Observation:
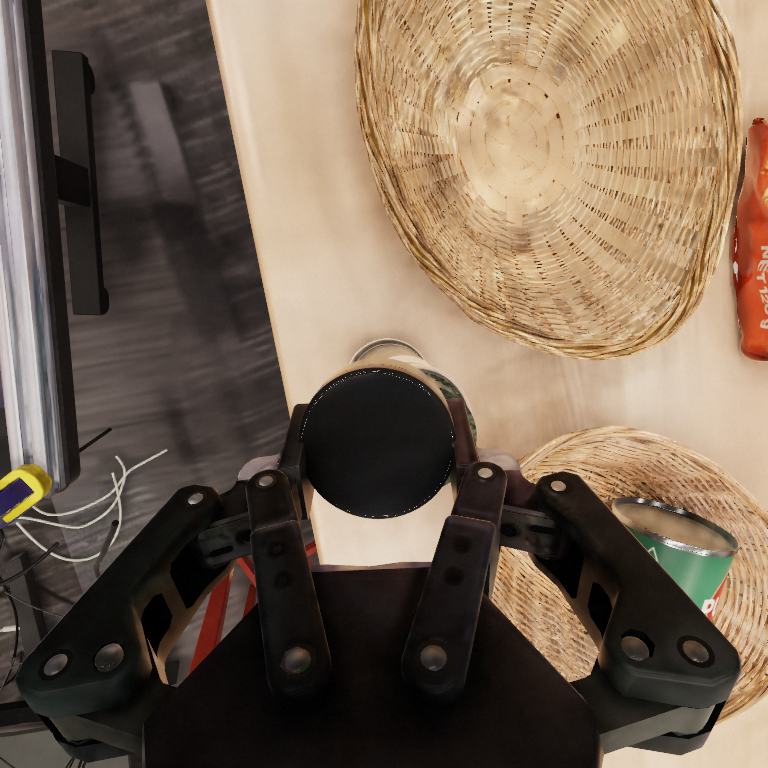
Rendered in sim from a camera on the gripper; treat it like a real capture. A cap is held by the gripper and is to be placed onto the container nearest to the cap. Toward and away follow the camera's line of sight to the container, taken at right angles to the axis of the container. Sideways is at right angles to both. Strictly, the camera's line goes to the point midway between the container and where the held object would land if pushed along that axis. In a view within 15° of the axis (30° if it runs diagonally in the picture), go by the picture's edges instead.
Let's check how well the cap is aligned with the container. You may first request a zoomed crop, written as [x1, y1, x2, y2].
[180, 250, 560, 630]
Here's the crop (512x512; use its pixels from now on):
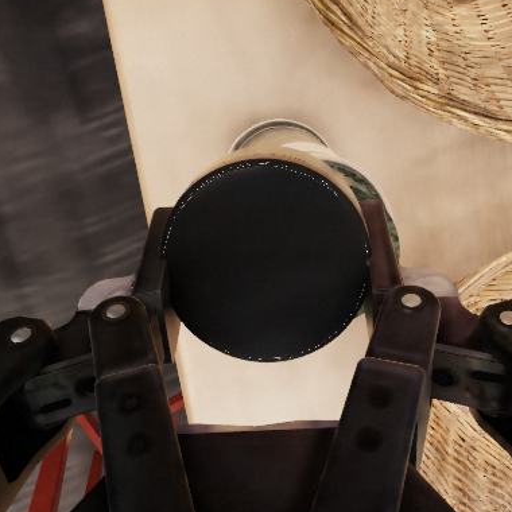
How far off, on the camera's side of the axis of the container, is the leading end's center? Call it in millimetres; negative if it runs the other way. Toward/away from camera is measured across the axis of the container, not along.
14.8
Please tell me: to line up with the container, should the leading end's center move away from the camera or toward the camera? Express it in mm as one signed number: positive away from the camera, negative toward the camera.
14.8
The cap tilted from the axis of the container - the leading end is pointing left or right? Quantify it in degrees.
Right, 8 deg
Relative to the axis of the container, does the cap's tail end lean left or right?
Left
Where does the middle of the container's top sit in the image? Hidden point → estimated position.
x=327, y=255
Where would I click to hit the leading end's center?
x=269, y=240
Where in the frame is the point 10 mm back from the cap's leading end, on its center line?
x=266, y=252
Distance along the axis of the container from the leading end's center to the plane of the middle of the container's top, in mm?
11.5 mm
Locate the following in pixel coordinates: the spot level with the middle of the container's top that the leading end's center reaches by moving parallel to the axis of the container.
x=264, y=228
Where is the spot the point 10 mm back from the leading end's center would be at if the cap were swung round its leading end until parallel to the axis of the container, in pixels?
x=273, y=252
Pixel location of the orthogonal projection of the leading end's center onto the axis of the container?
x=335, y=268
